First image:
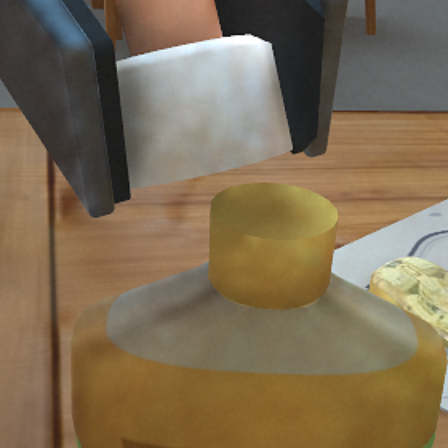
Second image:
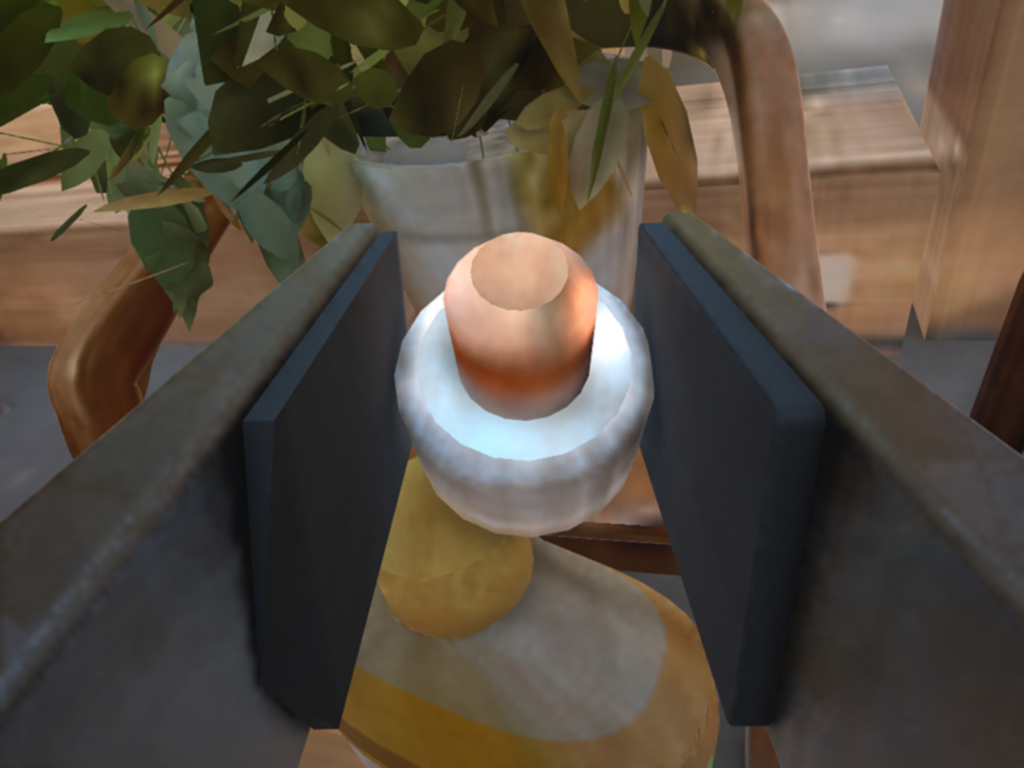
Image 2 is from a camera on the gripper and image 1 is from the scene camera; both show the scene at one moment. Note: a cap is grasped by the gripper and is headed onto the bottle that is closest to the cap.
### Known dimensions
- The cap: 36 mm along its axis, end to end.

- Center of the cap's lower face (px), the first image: [206, 166]
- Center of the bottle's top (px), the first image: [274, 209]
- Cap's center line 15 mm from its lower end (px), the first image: [184, 77]
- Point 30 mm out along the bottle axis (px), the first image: [288, 50]
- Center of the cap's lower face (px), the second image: [526, 428]
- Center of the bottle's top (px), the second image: [436, 508]
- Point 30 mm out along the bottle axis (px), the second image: [378, 350]
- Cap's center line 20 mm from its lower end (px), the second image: [523, 356]
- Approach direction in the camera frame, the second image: [0.17, 0.76, 0.62]
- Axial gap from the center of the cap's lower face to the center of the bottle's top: 12 mm
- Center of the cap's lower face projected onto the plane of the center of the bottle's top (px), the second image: [539, 484]
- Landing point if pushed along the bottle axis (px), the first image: [205, 226]
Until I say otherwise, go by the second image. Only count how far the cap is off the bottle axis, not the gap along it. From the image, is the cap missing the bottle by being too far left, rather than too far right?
No
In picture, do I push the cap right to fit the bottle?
No
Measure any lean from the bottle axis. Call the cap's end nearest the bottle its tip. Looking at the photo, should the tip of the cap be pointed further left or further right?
It should be pointed further right.
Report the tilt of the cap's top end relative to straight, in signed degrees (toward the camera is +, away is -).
+24°
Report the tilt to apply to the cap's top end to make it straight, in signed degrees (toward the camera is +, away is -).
-24°
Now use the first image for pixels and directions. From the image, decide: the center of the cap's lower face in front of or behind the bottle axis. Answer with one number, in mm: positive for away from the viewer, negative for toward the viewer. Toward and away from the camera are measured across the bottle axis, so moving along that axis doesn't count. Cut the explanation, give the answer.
-9
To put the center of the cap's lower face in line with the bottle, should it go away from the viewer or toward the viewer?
Away
